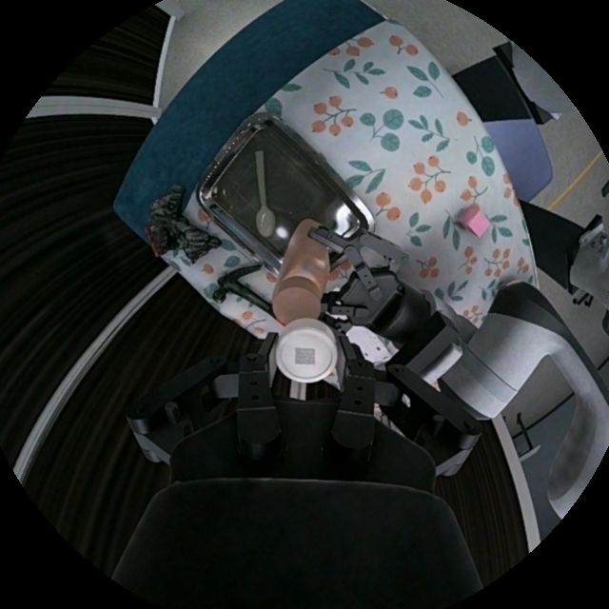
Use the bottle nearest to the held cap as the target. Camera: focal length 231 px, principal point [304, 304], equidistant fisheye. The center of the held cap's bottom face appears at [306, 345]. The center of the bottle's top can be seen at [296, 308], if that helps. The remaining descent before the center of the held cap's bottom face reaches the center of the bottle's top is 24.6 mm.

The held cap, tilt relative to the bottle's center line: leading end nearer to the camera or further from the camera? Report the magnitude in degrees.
19° further
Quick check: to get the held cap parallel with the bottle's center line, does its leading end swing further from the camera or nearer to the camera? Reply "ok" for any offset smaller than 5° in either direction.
Nearer
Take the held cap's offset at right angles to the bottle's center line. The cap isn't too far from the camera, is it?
Yes, it is.
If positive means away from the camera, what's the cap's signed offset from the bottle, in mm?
+13.6 mm
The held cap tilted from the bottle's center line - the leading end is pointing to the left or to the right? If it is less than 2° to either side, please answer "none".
none
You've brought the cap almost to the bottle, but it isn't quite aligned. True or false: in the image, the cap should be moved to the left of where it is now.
True
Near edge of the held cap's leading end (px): [309, 318]
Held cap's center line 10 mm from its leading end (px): [306, 351]
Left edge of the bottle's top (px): [272, 306]
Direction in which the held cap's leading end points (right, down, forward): [0.02, -0.26, 0.96]
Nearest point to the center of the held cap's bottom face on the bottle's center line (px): [293, 329]
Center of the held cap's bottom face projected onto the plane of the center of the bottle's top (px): [308, 323]
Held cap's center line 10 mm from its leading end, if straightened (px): [306, 355]
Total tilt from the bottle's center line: 19°
